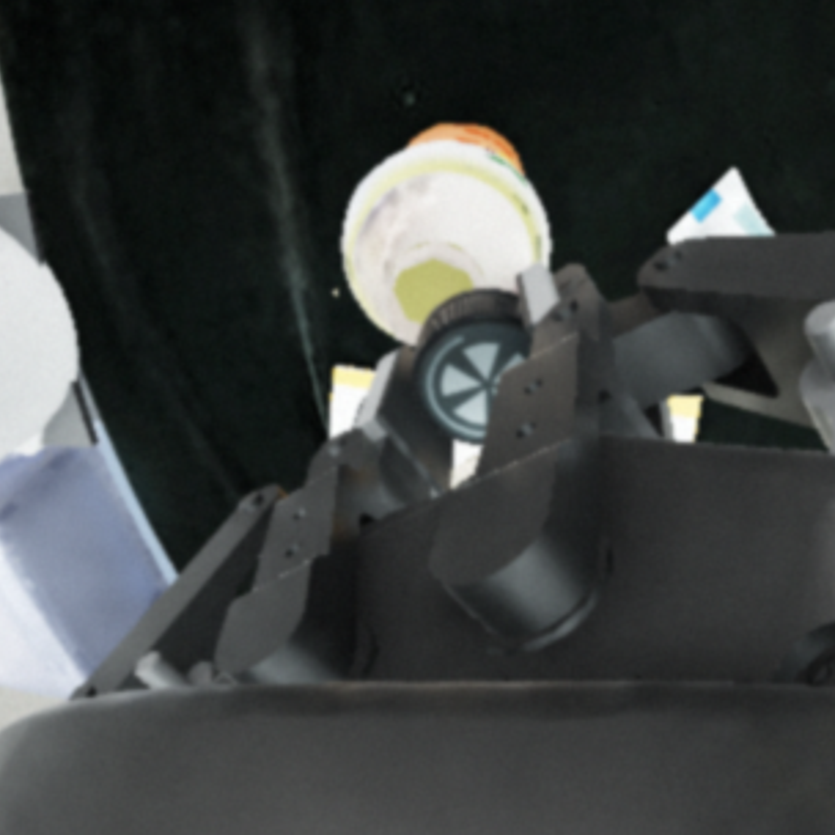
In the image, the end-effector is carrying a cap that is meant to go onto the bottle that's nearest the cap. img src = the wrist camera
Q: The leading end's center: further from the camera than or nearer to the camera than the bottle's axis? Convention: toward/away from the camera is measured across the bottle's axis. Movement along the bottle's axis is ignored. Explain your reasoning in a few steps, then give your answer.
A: Leading end at [485, 353], bottle at [433, 304]
Gap along the axis ≈ 11.1 mm
Pushed straight on, it lands at [485, 335]
Its miss has a component of 26.9 px further from the camera
Scale that way ≈ 3.89 px/mm
Offset = 26.9 / 3.89 = 6.9 mm
So: Further
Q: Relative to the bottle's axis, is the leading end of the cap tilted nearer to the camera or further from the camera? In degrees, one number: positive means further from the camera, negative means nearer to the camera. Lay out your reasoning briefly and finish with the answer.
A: Leading end at [485, 353]
10 mm back along its center line: [487, 372]
If it were straight, that would be at [486, 370]
The difference has a component of 1.3 px further from the camera
At about 4.25 px/mm, that's 1.3 / 4.25 = 0.3 mm
Its tail end leans asin(0.3 / 10) = 2° that way, so its leading end points nearer to the camera
So: -2
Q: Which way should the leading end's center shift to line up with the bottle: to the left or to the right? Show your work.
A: Leading end at [485, 353], bottle at [433, 304]
Gap along the axis ≈ 11.1 mm
Pushed straight on, it lands at [485, 335]
Its miss has a component of 53.5 px to the right
Scale that way ≈ 4.18 px/mm
Offset = 53.5 / 4.18 = 12.8 mm
So: Left
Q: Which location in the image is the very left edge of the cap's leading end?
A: [415, 348]
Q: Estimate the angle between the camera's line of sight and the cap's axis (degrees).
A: 25
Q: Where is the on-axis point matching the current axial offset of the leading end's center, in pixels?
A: [430, 320]
